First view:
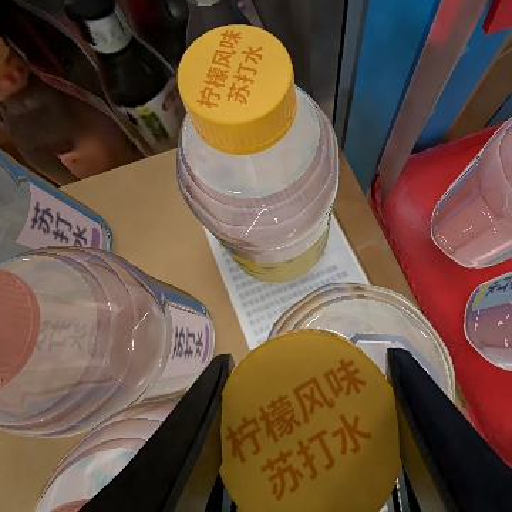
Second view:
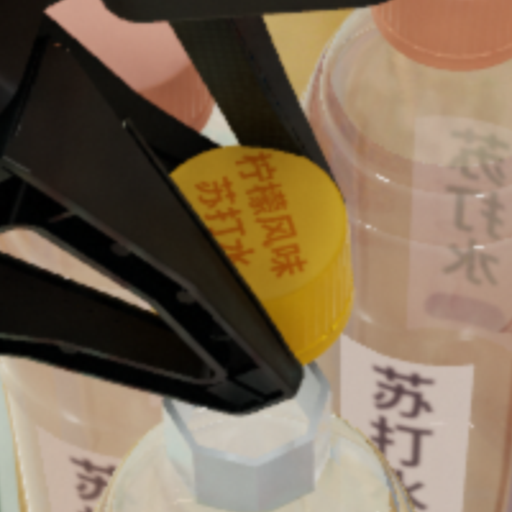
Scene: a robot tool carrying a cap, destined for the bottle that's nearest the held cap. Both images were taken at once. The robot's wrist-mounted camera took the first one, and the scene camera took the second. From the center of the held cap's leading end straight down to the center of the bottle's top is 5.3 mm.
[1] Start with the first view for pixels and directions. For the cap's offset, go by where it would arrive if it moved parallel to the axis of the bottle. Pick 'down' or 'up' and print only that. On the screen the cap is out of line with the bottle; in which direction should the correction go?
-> up
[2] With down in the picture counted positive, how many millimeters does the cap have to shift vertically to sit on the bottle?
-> -2.6 mm
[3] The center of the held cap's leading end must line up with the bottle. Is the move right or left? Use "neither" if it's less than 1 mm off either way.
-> right
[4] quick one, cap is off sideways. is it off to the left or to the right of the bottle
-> to the left
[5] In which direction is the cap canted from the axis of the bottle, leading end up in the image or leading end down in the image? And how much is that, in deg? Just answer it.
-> 1 deg up
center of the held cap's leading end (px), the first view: (308, 414)
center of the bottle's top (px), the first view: (381, 397)
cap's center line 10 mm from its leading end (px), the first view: (308, 422)
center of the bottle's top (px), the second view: (246, 394)
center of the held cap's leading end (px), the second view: (252, 293)
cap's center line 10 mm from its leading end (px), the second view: (249, 255)
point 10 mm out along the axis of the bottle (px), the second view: (244, 358)
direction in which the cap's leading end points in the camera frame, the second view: [-0.01, 0.53, 0.85]
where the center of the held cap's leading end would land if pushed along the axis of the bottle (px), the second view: (253, 313)
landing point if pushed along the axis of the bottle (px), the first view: (308, 410)
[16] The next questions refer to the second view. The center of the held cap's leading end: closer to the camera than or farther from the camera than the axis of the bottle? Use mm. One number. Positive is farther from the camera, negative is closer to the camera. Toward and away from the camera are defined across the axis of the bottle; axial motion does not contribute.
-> 14.9
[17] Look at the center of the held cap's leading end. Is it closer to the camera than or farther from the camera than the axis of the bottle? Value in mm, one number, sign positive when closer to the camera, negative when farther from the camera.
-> -14.9
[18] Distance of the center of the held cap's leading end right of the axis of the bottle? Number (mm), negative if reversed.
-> 1.7
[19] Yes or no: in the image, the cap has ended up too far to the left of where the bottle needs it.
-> No
